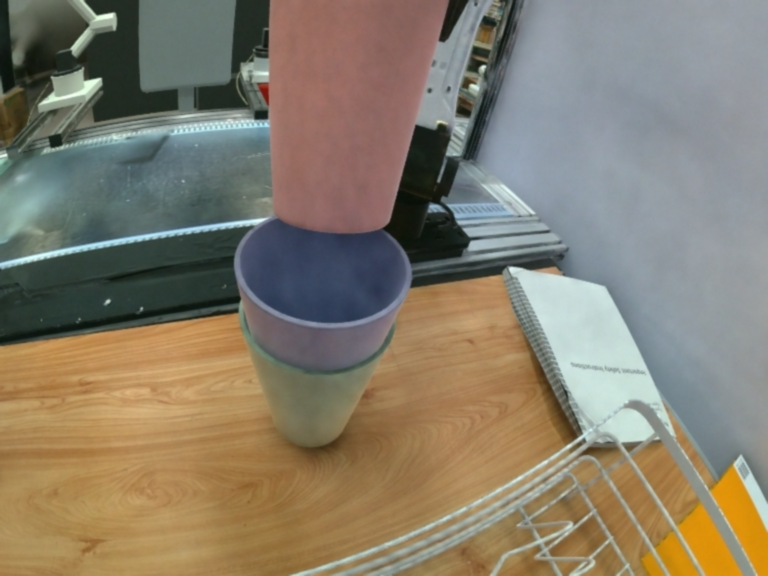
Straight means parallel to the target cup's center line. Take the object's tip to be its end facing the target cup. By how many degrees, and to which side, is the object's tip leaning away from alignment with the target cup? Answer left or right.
2 degrees, right

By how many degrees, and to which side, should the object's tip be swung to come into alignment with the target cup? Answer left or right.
2 degrees, left

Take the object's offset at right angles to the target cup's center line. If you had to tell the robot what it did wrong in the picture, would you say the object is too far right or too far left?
I'd say it's too far right.

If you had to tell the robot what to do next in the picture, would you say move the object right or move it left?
I'd say move it left.

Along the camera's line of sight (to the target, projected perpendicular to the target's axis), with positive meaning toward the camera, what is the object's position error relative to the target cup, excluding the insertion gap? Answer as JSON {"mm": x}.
{"mm": -25}

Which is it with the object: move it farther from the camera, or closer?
Move it closer to the camera, 25 mm.

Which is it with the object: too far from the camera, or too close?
Too far from the camera, 25 mm.

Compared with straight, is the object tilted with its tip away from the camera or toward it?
It's tilted with its tip toward the camera.
